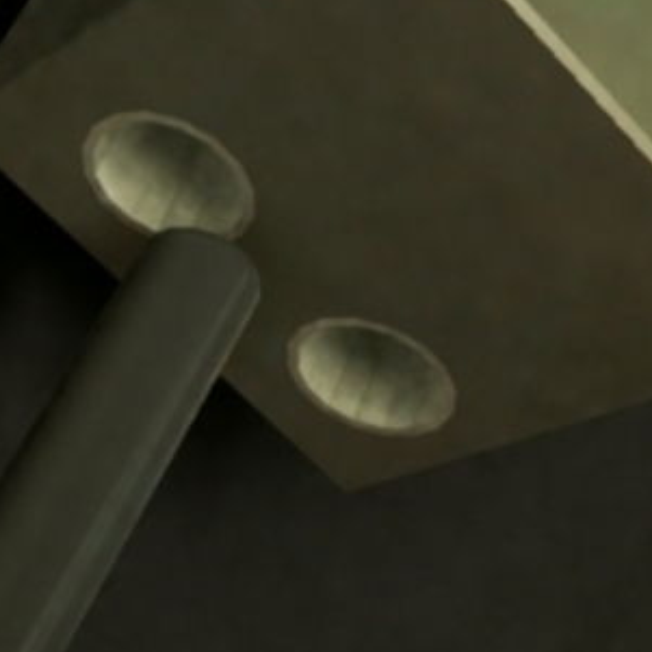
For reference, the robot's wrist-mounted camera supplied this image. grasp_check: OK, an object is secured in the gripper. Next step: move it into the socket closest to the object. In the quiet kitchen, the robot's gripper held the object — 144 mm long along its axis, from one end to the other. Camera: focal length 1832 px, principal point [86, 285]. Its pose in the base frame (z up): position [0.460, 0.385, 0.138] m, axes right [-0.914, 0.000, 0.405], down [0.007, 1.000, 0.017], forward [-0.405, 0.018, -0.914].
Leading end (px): [210, 259]
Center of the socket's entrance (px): [167, 181]
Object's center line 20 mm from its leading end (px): [110, 433]
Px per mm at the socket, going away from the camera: 7.3
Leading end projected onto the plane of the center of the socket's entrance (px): [232, 213]
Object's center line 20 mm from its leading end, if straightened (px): [126, 429]
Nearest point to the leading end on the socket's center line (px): [143, 226]
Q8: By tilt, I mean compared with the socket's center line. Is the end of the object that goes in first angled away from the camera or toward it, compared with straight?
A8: toward
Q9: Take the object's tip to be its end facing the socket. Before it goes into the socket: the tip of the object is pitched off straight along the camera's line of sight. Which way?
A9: Toward the lens
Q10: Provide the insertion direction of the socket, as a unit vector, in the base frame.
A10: [-0.60, -0.69, -0.41]
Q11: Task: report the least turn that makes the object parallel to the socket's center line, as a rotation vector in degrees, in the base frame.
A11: [4, -4, 1]
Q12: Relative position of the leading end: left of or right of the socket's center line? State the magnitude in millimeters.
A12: 6.5 mm right
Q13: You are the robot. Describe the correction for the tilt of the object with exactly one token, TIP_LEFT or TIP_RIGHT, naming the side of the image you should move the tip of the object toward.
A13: TIP_LEFT
